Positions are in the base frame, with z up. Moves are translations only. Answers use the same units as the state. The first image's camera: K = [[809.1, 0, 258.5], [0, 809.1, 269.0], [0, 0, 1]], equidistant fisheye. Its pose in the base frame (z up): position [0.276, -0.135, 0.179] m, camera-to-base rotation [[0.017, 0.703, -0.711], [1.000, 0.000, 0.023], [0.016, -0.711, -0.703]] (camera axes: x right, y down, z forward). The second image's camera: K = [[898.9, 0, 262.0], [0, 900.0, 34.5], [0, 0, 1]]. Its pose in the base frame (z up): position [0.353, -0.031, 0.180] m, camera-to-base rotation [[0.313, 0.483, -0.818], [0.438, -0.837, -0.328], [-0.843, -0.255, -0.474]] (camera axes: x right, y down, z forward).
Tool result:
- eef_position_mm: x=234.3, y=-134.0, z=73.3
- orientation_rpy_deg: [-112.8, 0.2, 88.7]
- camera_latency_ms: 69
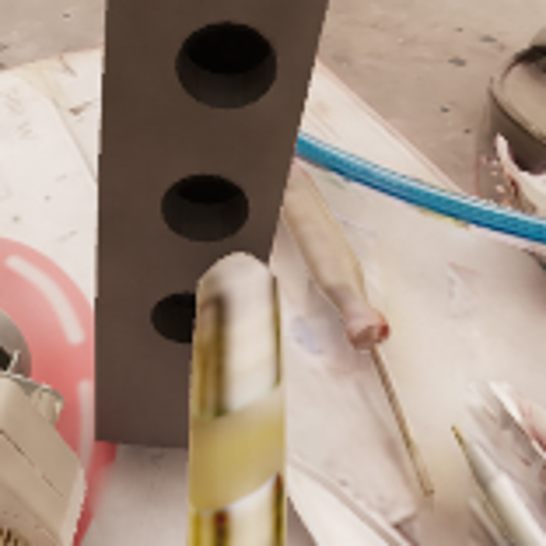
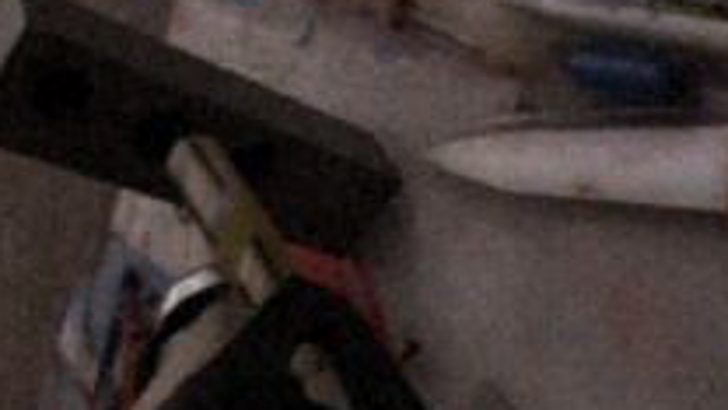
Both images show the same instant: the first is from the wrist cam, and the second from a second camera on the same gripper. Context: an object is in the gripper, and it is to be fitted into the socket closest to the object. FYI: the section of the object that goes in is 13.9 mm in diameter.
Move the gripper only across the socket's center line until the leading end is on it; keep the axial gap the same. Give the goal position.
x=234.3, y=-140.4, z=73.2
